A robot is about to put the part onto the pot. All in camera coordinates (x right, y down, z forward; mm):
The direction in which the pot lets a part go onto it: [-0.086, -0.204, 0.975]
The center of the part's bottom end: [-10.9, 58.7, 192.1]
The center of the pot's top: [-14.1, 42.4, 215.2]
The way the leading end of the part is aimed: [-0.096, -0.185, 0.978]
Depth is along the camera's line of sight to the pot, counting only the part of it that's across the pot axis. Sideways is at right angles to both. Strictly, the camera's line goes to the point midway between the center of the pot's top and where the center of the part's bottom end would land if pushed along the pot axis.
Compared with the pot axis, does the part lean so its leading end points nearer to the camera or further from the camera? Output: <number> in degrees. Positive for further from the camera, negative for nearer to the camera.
1
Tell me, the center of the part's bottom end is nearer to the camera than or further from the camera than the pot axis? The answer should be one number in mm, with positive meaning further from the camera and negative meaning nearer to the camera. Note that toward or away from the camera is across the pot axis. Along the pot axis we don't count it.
11.3
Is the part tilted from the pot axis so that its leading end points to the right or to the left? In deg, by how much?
1 deg left
